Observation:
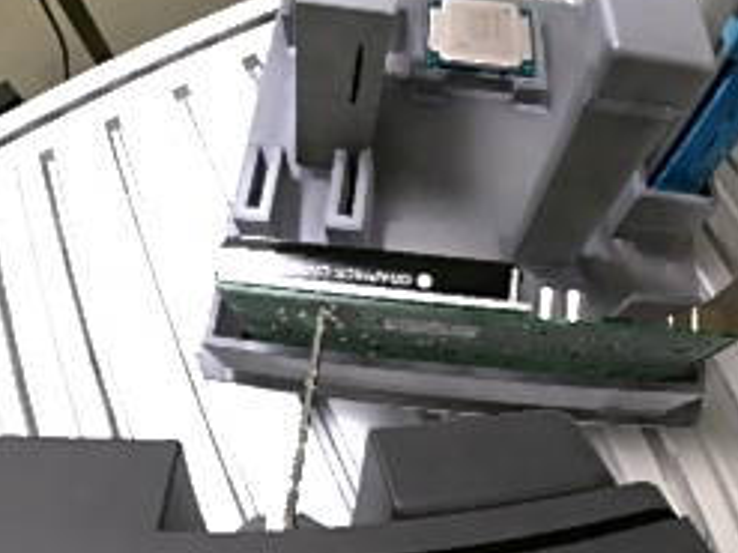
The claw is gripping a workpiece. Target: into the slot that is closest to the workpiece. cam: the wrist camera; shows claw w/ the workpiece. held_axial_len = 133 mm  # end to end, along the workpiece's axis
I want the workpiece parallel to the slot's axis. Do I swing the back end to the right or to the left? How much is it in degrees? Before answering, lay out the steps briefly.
Leading end at (320, 327)
50 mm back along its center line: (292, 497)
If it were straight, that would be at (292, 497)
The difference has a component of 0.3 px to the right
At about 3.68 px/mm, that's 0.3 / 3.68 = 0.1 mm
Its back end leans asin(0.1 / 50) = 0° that way
Answer: 0 degrees
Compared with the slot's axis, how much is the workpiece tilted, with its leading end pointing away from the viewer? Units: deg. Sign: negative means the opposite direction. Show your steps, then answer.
If it were straight, the workpiece would be seen about 75° from end-on
It's seen about 70° from end-on
Its back end leans 75 - 70 = 5° toward the viewer, so its leading end points away from the viewer
Answer: 5
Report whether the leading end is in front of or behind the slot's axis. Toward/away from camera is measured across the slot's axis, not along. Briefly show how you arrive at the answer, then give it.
Leading end at (320, 327), slot at (355, 76)
Gap along the axis ≈ 86.2 mm
Pushed straight in, it lands at (355, 90)
Its miss has a component of 13.8 px away from the viewer
Scale that way ≈ 1.76 px/mm
Offset = 13.8 / 1.76 = 7.8 mm
Answer: Behind
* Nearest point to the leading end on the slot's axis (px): (320, 319)
